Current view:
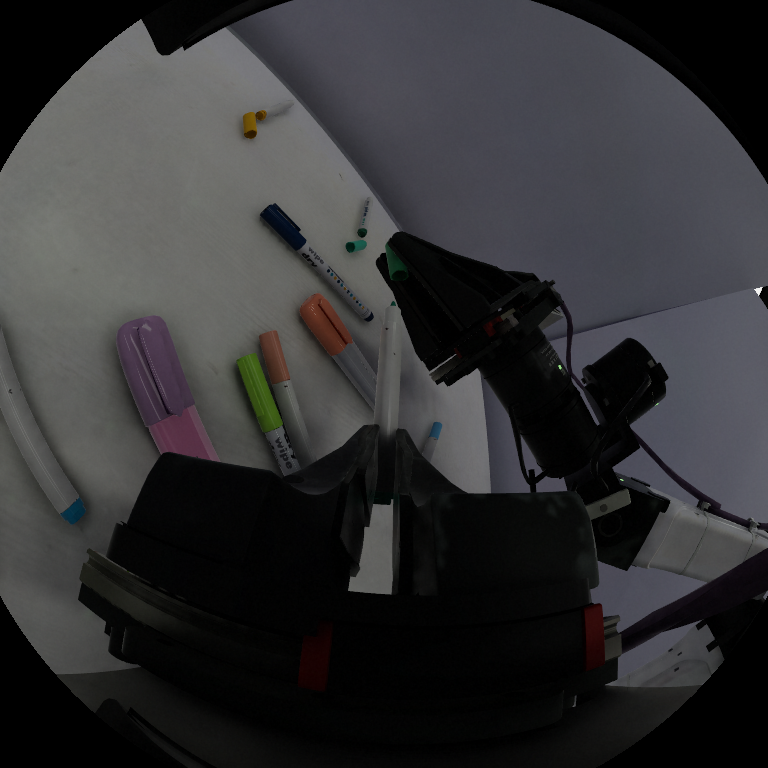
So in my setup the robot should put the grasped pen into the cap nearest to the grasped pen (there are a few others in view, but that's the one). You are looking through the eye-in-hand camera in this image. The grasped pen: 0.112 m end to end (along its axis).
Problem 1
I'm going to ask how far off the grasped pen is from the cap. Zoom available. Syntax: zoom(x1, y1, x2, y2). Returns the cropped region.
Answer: zoom(340, 240, 450, 350)
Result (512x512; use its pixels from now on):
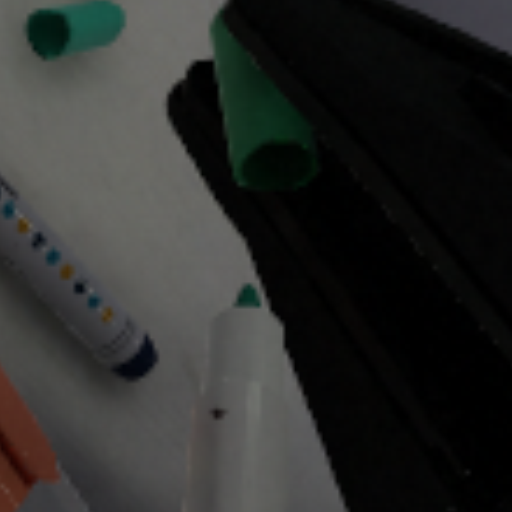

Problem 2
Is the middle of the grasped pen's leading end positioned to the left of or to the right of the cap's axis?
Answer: Left

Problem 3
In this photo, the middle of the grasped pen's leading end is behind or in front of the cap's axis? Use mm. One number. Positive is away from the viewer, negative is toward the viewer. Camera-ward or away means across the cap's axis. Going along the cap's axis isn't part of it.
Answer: -4

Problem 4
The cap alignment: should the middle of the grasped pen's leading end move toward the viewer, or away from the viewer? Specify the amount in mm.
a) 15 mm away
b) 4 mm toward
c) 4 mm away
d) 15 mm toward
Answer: c
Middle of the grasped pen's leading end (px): (248, 285)
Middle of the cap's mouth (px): (277, 166)
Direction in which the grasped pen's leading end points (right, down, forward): [0.06, -0.93, 0.37]
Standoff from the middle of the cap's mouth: 23 mm
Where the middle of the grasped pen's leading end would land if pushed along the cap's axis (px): (227, 154)
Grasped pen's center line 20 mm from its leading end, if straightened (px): (269, 418)
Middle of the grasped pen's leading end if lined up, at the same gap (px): (301, 296)
